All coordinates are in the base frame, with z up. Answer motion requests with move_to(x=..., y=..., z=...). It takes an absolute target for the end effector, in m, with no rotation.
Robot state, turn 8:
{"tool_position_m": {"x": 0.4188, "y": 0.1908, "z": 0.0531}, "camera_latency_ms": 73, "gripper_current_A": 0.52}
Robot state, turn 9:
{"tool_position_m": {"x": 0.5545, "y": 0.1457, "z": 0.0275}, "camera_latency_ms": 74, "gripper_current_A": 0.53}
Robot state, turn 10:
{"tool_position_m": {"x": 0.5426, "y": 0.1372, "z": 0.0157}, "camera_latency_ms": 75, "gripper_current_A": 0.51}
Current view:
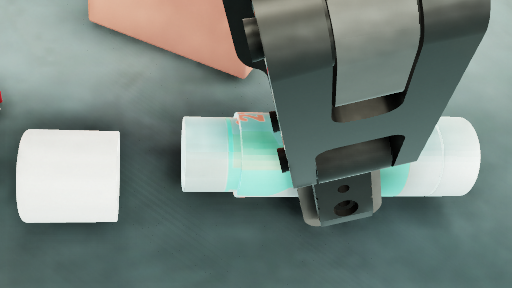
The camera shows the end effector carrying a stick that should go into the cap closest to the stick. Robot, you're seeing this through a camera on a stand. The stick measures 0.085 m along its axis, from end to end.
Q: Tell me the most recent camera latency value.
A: 75 ms
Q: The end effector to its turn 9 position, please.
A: move_to(x=0.5545, y=0.1457, z=0.0275)
